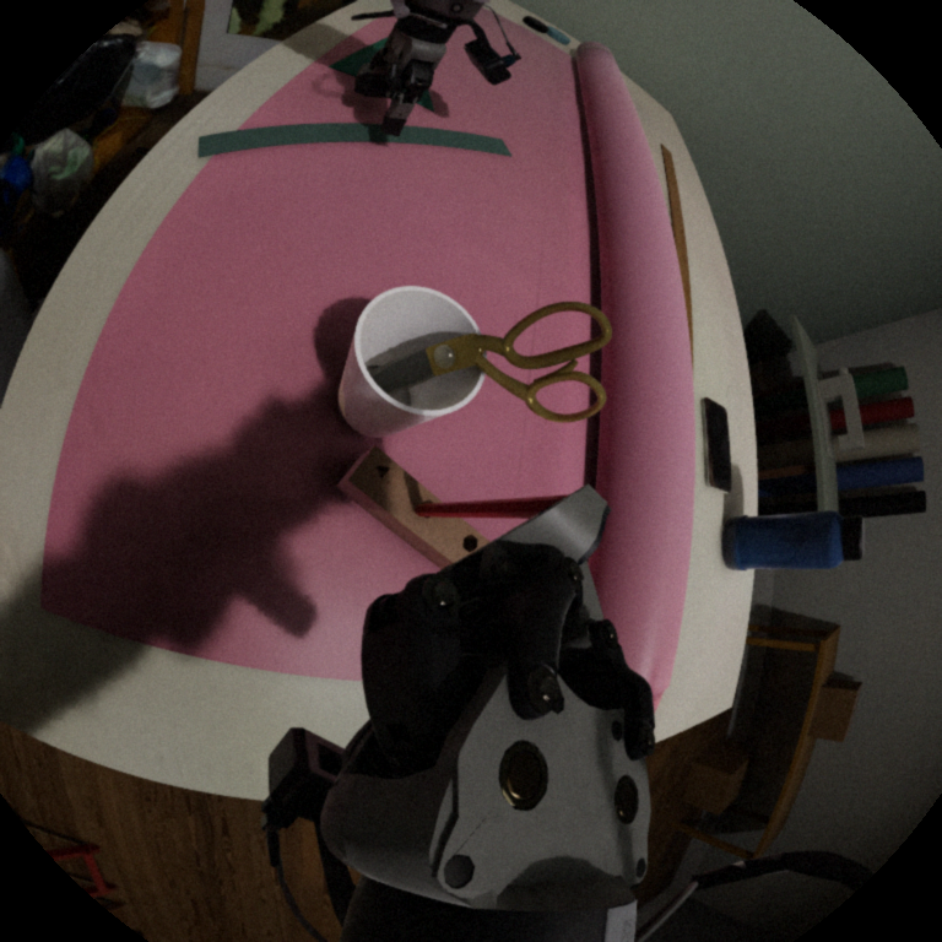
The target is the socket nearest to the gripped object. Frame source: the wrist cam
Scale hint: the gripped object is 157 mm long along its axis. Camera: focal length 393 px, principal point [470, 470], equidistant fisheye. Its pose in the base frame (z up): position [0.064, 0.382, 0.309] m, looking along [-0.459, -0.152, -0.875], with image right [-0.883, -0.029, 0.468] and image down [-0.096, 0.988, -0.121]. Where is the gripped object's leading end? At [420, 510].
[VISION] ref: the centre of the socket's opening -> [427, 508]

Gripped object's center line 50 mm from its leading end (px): [452, 509]
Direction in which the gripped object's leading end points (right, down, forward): [-0.48, 0.10, 0.87]
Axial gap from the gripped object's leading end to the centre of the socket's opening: 3.3 mm
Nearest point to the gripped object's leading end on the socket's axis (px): [429, 508]
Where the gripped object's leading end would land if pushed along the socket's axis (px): [418, 510]
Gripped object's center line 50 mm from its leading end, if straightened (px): [451, 507]
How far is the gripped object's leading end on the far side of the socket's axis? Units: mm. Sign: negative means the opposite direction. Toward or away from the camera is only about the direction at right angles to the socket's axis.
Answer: -6.8
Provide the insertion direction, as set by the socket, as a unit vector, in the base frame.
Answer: [0.00, 0.00, -1.00]
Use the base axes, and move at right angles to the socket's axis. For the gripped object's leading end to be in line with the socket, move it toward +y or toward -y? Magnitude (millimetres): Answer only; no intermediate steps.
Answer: -y, 1.4 mm
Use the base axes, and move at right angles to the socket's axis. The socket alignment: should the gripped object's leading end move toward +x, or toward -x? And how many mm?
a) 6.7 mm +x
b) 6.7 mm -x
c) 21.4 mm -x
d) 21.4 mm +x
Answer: b
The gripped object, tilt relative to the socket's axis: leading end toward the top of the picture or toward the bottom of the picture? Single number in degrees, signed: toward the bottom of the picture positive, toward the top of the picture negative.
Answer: -1.5
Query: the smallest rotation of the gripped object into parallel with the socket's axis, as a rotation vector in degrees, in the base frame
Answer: [1, 1, 0]
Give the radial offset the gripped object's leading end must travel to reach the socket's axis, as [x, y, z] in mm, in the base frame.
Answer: [-6.7, -1.4, 0.0]
